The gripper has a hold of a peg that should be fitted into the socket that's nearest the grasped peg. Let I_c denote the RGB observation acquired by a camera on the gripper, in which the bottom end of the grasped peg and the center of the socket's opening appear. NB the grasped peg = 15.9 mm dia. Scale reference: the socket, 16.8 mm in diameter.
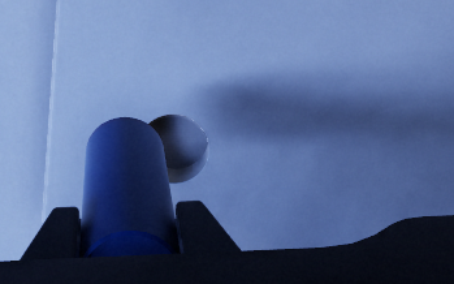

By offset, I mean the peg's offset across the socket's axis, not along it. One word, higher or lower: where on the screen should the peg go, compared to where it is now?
lower
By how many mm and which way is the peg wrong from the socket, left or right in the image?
9 mm left
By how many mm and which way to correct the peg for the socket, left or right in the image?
9 mm right
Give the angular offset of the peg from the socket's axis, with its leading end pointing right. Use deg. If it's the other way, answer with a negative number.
-6.7
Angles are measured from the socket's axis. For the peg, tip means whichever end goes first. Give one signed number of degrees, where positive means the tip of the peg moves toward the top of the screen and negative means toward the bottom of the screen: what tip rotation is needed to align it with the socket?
-9.3
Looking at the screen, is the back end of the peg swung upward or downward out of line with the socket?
downward
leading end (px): (124,152)
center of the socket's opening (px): (173,149)
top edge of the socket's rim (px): (173,114)
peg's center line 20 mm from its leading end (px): (126,195)
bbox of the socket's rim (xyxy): [138, 114, 208, 182]
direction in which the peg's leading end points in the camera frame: [0.03, -0.33, 0.94]
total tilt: 11.5 degrees
